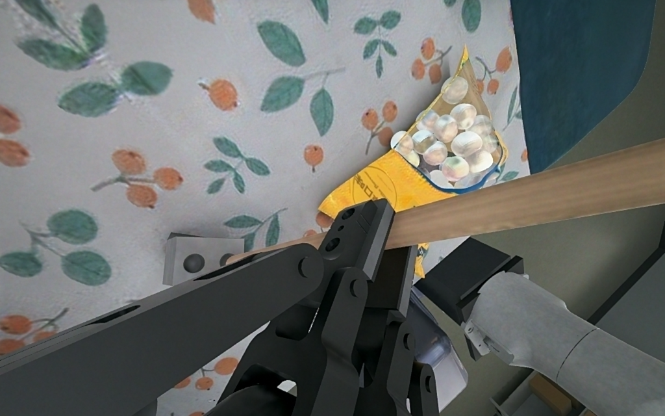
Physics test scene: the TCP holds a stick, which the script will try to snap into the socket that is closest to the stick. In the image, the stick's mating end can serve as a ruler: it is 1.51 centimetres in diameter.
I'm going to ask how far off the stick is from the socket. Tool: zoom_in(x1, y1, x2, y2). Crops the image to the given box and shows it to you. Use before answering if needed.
zoom_in(170, 210, 270, 310)
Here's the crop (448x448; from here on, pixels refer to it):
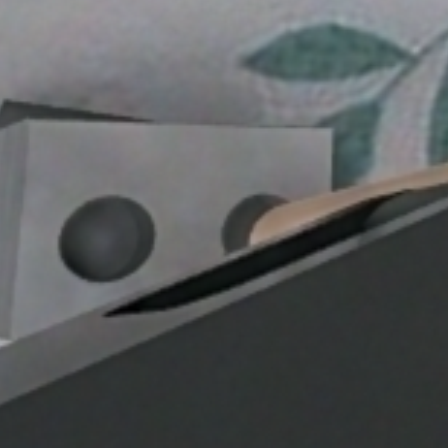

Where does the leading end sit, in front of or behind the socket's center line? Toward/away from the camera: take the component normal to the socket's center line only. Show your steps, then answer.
Leading end at (287, 244), socket at (262, 232)
Gap along the axis ≈ 15.3 mm
Pushed straight in, it lands at (255, 246)
Its miss has a component of 7.0 px toward the viewer
Scale that way ≈ 5.11 px/mm
Offset = 7.0 / 5.11 = 1.4 mm
=> in front

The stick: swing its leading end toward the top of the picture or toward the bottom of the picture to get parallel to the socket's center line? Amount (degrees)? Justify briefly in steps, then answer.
Leading end at (287, 244)
10 mm back along its center line: (311, 239)
If it were straight, that would be at (310, 243)
The difference has a component of 4.3 px toward the top of the picture
At about 5.62 px/mm, that's 4.3 / 5.62 = 0.8 mm
Its tail end leans asin(0.8 / 10) = 5° that way, so its leading end points toward the bottom of the picture
=> up, 5 degrees

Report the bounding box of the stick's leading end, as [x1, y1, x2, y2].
[247, 205, 325, 285]

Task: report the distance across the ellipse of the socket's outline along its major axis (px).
83 px

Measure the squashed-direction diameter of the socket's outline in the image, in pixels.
75 px

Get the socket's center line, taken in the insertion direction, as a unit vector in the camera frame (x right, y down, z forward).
[-0.70, 0.18, 0.69]

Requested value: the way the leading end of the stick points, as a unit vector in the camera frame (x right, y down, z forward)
[-0.72, 0.25, 0.65]

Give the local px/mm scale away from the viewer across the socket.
5.1

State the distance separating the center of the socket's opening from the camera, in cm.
23.7 cm

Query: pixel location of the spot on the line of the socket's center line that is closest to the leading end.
(294, 230)
